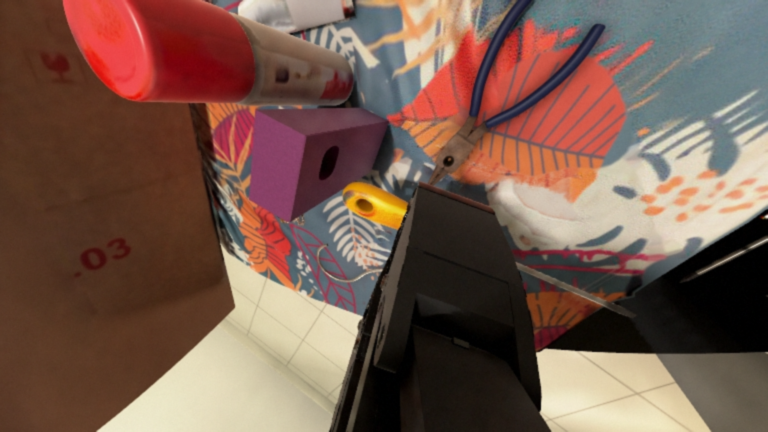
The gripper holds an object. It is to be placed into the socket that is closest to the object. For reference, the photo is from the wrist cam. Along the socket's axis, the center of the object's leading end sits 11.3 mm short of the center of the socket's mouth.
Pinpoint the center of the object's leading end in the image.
[343, 190]

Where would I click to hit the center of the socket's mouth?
[329, 163]

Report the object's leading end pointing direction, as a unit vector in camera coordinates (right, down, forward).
[-0.91, -0.40, 0.12]

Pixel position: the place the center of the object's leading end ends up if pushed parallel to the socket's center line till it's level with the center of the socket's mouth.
[327, 181]

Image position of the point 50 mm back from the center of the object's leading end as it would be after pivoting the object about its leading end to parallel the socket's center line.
[419, 231]

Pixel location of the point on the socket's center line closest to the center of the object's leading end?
[346, 172]

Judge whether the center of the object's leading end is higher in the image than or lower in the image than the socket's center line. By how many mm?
lower, 9.7 mm

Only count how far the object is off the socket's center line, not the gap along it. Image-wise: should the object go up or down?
Up

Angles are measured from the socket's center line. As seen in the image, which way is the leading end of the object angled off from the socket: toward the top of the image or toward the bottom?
bottom

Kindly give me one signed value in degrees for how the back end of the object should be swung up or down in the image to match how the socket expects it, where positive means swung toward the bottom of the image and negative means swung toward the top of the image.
+5°

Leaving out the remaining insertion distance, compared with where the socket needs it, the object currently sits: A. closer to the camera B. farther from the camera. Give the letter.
B

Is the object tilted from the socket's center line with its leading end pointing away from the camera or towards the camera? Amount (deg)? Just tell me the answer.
towards, 1 degree

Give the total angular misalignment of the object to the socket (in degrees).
5 degrees
